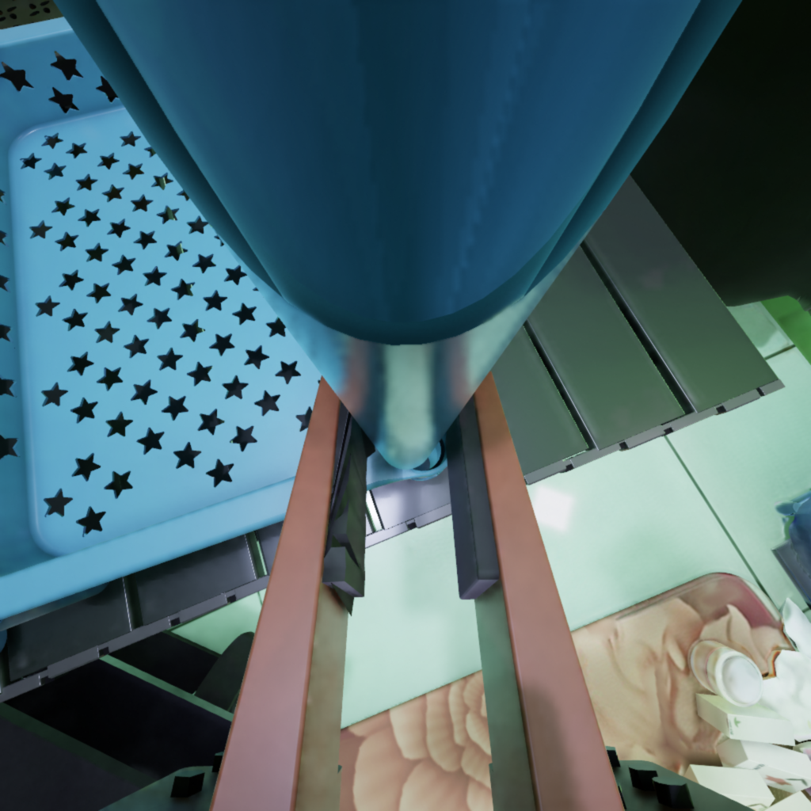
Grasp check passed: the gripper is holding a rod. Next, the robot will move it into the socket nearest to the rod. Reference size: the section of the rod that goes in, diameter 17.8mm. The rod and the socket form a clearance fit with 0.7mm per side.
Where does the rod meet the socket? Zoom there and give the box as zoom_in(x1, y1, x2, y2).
zoom_in(340, 350, 510, 520)
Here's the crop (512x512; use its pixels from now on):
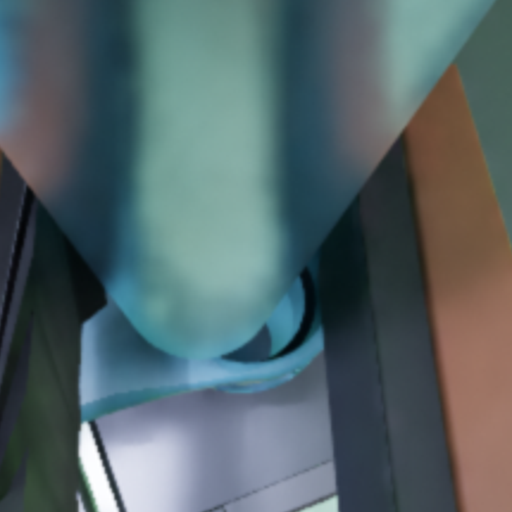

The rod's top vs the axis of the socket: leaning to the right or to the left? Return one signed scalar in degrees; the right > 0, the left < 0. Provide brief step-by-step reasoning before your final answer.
Leading end at (198, 280)
50 mm back along its center line: (196, 168)
If it were straight, that would be at (200, 154)
The difference has a component of 3.6 px to the left
At about 15.02 px/mm, that's 3.6 / 15.02 = 0.2 mm
Its top leans asin(0.2 / 50) = 0° that way
Answer: 0

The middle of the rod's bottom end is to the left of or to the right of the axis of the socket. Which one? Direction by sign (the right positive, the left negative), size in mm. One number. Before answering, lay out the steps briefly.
Leading end at (198, 280), socket at (248, 276)
Gap along the axis ≈ 1.9 mm
Pushed straight in, it lands at (198, 283)
Its miss has a component of 50.5 px to the left
Scale that way ≈ 8.8 px/mm
Offset = 50.5 / 8.8 = 5.7 mm
Answer: -5.7

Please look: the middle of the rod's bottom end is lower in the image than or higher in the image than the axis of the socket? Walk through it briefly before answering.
Leading end at (198, 280), socket at (248, 276)
Gap along the axis ≈ 1.9 mm
Pushed straight in, it lands at (198, 283)
Its miss has a component of 7.2 px toward the bottom of the picture
Scale that way ≈ 8.72 px/mm
Offset = 7.2 / 8.72 = 0.8 mm
Answer: lower

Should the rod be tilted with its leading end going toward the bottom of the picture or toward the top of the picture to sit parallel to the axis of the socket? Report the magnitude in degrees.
down, 1°

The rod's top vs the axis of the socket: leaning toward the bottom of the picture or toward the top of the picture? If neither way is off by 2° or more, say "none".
none

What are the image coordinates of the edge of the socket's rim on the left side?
(162, 276)

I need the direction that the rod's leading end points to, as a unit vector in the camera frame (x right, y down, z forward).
[0.00, 0.25, 0.97]

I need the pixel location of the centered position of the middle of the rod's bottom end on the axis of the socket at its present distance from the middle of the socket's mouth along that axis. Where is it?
(249, 273)
